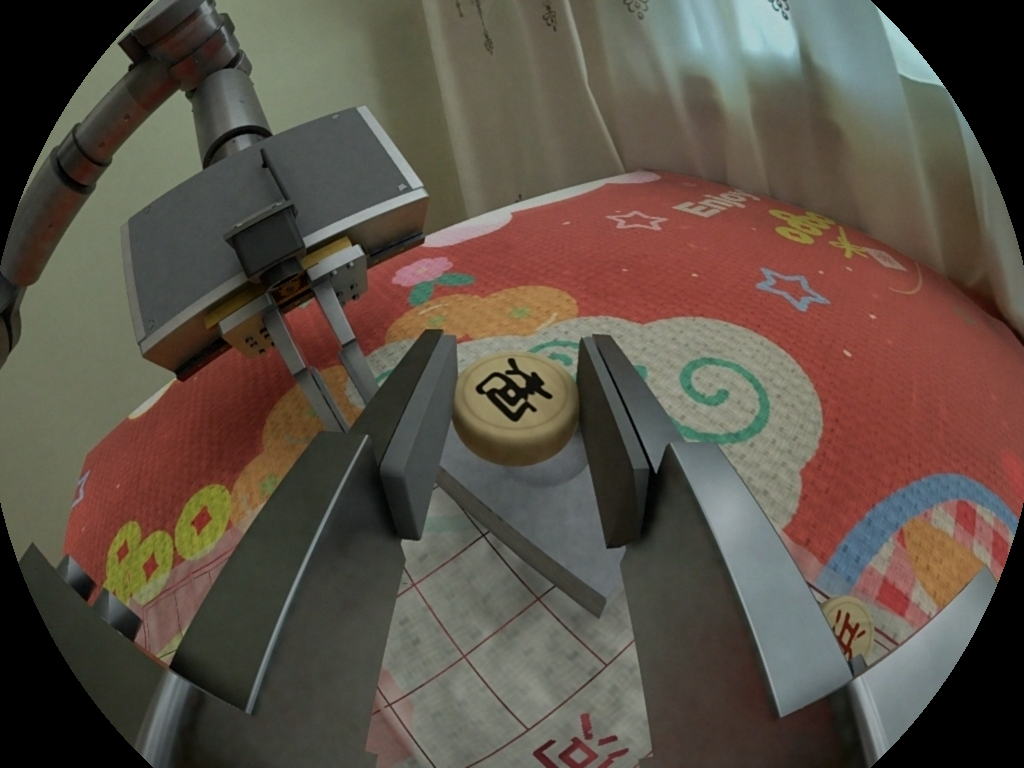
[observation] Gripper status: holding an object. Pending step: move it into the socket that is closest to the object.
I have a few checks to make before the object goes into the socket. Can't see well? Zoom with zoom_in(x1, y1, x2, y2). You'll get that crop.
zoom_in(340, 300, 660, 620)
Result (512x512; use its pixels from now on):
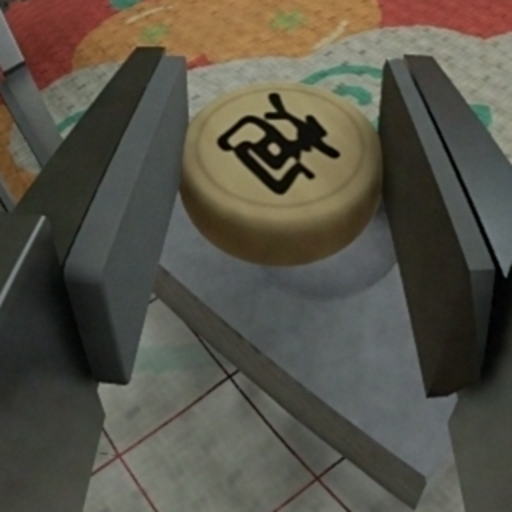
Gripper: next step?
Swing the object's tail end 8 degrees left, pivoting on its lower end. Move the object 6.8 mm right and 11.6 mm to the far side. Then push it straight in.
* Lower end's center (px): [280, 195]
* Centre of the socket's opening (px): [327, 232]
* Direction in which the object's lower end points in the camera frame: [-0.01, 0.72, 0.69]
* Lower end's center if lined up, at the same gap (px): [315, 134]
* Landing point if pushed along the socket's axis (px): [299, 288]
